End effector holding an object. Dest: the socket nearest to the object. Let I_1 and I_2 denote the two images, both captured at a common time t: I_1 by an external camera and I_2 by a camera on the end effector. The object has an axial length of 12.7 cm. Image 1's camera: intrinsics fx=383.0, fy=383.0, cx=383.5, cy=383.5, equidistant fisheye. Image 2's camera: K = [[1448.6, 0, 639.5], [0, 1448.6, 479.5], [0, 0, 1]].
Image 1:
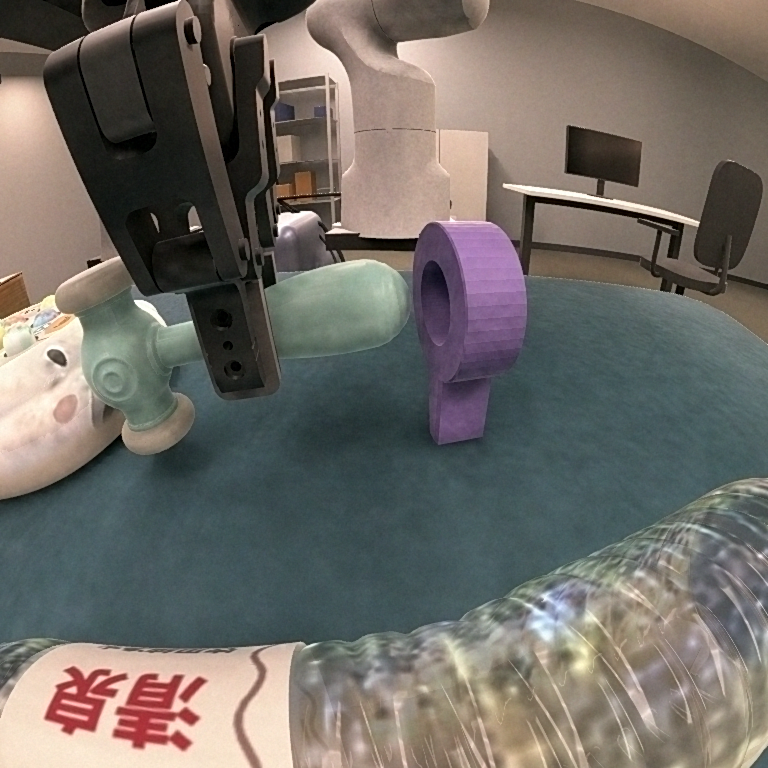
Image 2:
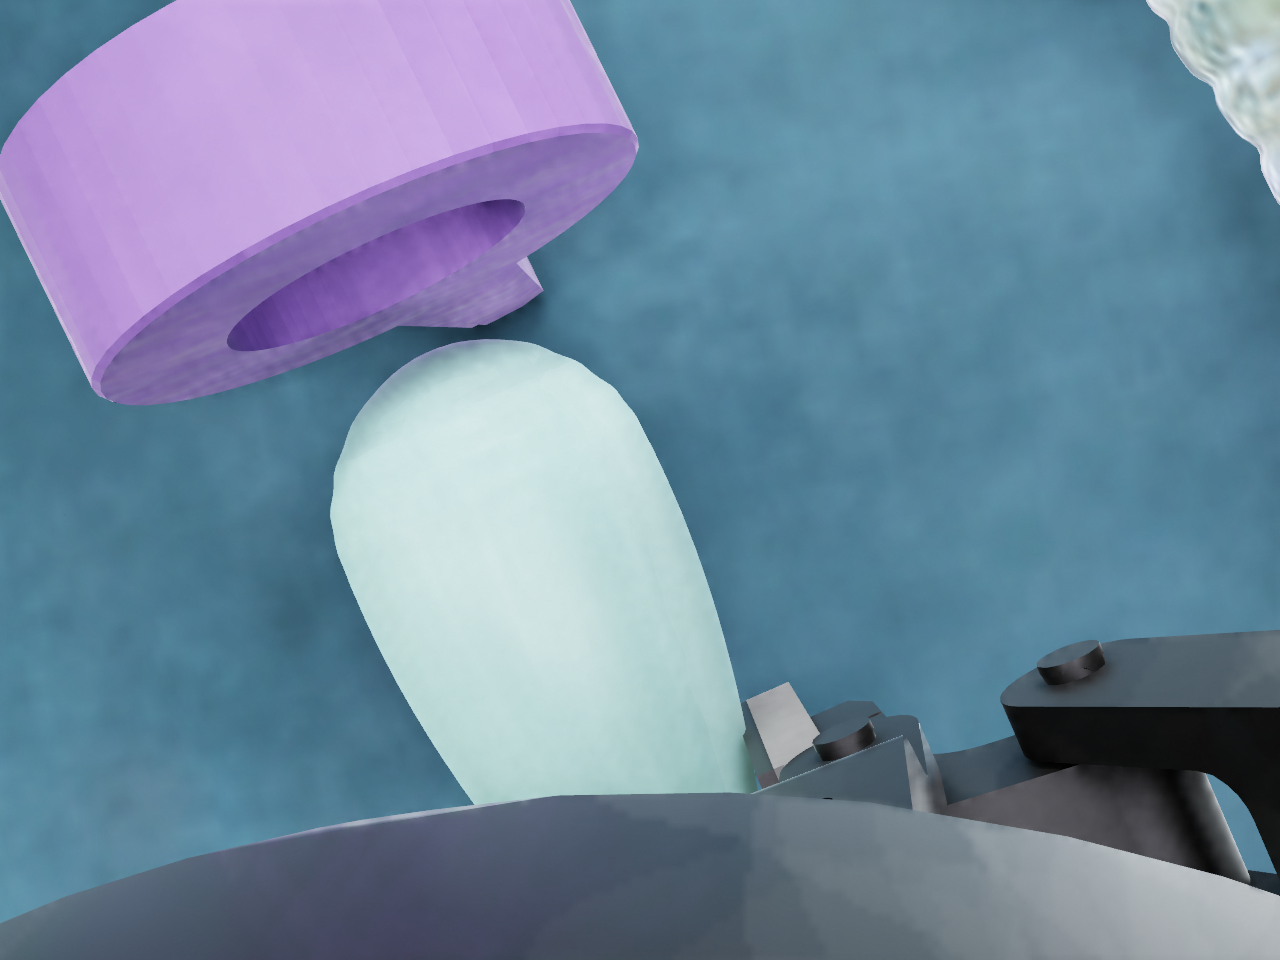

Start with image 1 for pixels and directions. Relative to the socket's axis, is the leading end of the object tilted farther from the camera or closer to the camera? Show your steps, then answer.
If it were straight, the object would be seen about 75° from end-on
It's seen about 79° from end-on
Its tail end leans 79 - 75 = 4° farther from the camera, so its leading end points closer to the camera
Final answer: Closer
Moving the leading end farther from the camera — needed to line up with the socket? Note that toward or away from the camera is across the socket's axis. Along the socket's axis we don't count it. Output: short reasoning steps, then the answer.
Image 1: leading end at (410,295), socket at (434,302)
Image 2: leading end at (427,352), socket at (379,277)
Let g be the gap along the axis, d the offset away from image 1's camera, and s the offset downward in image 1
s ≈ -3.3 mm
In image 1 it looks 8.1 mm out along the axis: 0.95 g + 0.31 d = 8.1
In image 2 it looks 1.0 mm across the axis (right is positive): -0.88 d + 0.48 s = 1.0
Solving: g = 9.5 mm, d = -2.9 mm
Final answer: Yes
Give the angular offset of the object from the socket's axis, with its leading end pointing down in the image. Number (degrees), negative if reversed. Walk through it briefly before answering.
Leading end at (410,295)
50 mm back along its center line: (267,323)
If it were straight, that would be at (264,311)
The difference has a component of 12.2 px down in the image
At about 2.95 px/mm, that's 12.2 / 2.95 = 4.1 mm
Its tail end leans asin(4.1 / 50) = 5° that way, so its leading end points up in the image
Final answer: -5
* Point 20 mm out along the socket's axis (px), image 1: (379,307)
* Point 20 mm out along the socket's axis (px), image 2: (467,457)
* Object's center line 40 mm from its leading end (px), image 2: (599,720)
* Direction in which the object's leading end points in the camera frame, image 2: [-0.41, -0.91, -0.09]
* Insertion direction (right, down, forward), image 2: [-0.44, -0.90, 0.01]
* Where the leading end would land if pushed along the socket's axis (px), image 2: (384,264)
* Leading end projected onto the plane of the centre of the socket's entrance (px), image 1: (435,293)
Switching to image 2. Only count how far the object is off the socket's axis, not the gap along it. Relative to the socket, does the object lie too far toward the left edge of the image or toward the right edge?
It lies too far toward the right edge.
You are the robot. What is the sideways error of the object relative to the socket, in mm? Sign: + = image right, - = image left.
+1.0 mm
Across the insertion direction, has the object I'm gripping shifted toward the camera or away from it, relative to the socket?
It has shifted toward the camera.
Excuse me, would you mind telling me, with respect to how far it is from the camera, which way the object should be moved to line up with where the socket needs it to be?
Farther from the camera
